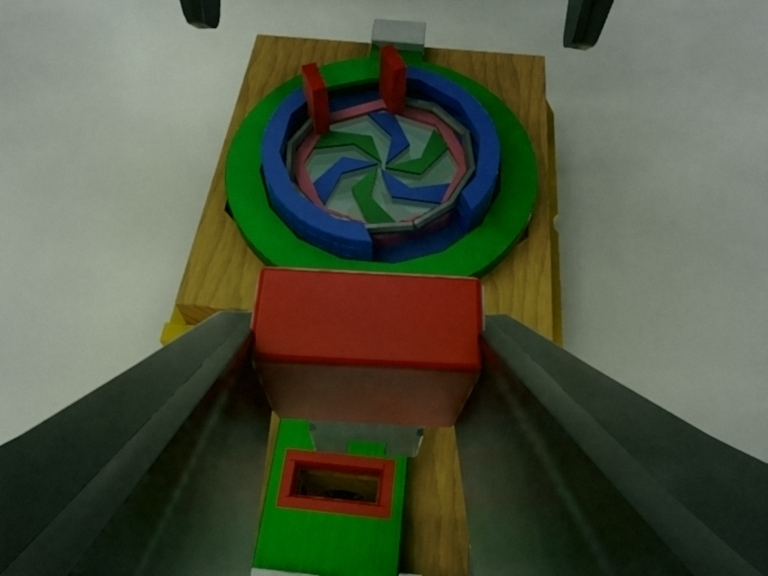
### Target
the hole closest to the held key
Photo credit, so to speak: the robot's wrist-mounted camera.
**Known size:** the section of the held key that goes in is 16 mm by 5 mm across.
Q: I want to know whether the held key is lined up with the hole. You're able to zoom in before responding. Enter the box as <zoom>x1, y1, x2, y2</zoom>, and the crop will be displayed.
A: <zoom>240, 200, 570, 530</zoom>
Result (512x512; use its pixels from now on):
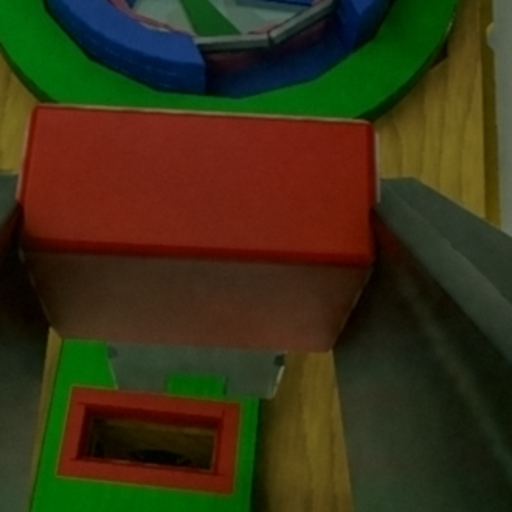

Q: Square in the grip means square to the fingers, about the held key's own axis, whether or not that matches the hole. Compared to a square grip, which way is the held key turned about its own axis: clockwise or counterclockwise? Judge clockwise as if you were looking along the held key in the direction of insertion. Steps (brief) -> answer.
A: Across its lower end, its midline runs from x=128, y=376 to x=264, y=383
Square in the fingers, that would run from x=128, y=378 to x=264, y=380
So it's rolled about 2° clockwise
=> clockwise

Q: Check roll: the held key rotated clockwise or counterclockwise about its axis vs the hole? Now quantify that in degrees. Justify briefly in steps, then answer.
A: Across its lower end, its midline runs from x=128, y=376 to x=264, y=383
Matched to the hole, that would run from x=128, y=372 to x=263, y=387
So it's rolled about 3° counterclockwise
=> 3 degrees counterclockwise

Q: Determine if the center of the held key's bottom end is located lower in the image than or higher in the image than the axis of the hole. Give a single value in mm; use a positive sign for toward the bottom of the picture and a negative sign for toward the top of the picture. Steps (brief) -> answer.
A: Lower end at x=196, y=379, hole at x=150, y=438
Gap along the axis ≈ 29.5 mm
Pushed straight in, it lands at x=200, y=449
Its miss has a component of 10.3 px toward the bottom of the picture
Scale that way ≈ 7.75 px/mm
Offset = 10.3 / 7.75 = 1.3 mm
=> 1.3

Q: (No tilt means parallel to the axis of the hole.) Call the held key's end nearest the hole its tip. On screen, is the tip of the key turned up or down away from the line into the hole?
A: up

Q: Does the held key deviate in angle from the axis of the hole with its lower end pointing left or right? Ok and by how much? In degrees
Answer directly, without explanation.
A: 1 degree left
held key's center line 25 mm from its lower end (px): x=197, y=310
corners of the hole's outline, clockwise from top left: x=88, y=407, x=219, y=420, x=214, y=471, x=79, y=456
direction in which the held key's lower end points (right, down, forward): [-0.03, 0.44, 0.90]
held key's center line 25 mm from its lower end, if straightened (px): x=191, y=288
